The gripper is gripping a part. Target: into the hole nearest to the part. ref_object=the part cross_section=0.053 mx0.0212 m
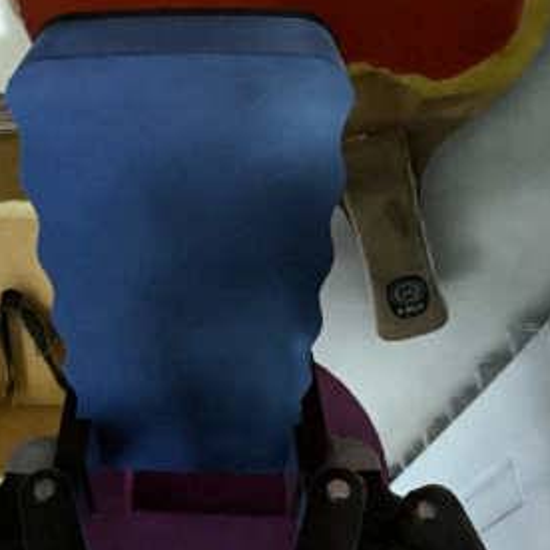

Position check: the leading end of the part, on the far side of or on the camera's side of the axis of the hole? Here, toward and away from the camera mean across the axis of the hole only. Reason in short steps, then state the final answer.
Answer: Leading end at [191, 439], hole at [221, 474]
Gap along the axis ≈ 18.6 mm
Pushed straight in, it lands at [191, 467]
Its miss has a component of 5.3 px away from the camera
Scale that way ≈ 3.2 px/mm
Offset = 5.3 / 3.2 = 1.7 mm
Answer: far side
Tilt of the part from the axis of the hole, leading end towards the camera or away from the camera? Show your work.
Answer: Leading end at [191, 439]
50 mm back along its center line: [188, 298]
If it were straight, that would be at [191, 327]
The difference has a component of 30.5 px away from the camera
At about 4.0 px/mm, that's 30.5 / 4.0 = 7.6 mm
Its back end leans asin(7.6 / 50) = 9° that way, so its leading end points towards the camera
Answer: towards
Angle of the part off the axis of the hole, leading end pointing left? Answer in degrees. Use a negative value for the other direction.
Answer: -1
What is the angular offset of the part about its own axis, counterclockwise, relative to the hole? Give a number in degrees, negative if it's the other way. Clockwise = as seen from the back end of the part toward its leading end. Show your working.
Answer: Across its leading end, its midline runs from [103, 435] to [280, 442]
Matched to the hole, that would run from [103, 436] to [280, 441]
So it's rolled about 0°
Answer: 0
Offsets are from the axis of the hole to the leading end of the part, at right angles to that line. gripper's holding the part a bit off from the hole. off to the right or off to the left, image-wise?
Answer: to the left
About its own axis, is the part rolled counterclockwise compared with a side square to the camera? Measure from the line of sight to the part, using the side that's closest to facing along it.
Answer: no
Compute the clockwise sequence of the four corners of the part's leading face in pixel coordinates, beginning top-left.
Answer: [109, 404], [279, 409], [281, 476], [98, 469]
